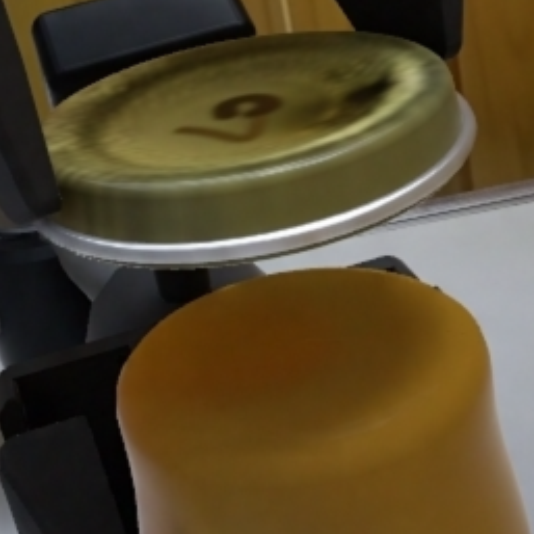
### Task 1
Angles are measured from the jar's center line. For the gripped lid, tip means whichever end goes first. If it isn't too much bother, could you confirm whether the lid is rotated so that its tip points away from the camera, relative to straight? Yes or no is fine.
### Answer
Yes

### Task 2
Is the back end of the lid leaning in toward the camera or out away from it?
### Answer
toward

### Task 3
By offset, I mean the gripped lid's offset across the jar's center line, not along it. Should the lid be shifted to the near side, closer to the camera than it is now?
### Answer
Yes

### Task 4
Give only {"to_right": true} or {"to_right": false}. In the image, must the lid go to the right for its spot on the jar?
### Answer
{"to_right": true}

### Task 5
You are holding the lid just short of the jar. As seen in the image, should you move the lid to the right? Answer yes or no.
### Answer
Yes

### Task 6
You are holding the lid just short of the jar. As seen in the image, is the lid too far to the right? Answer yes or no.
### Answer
No
